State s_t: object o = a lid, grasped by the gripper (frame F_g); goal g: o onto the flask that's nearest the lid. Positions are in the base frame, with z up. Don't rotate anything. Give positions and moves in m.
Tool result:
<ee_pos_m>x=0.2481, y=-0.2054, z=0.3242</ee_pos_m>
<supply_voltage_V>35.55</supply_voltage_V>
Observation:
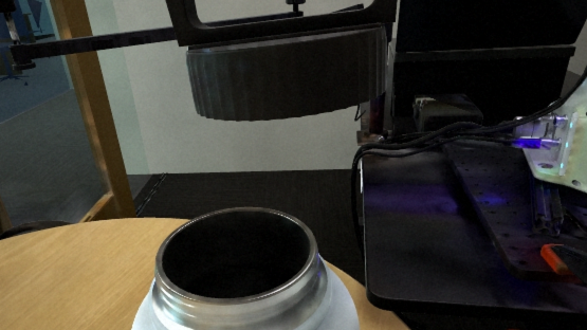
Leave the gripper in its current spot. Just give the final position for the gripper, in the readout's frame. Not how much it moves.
x=0.2481, y=-0.2054, z=0.3242
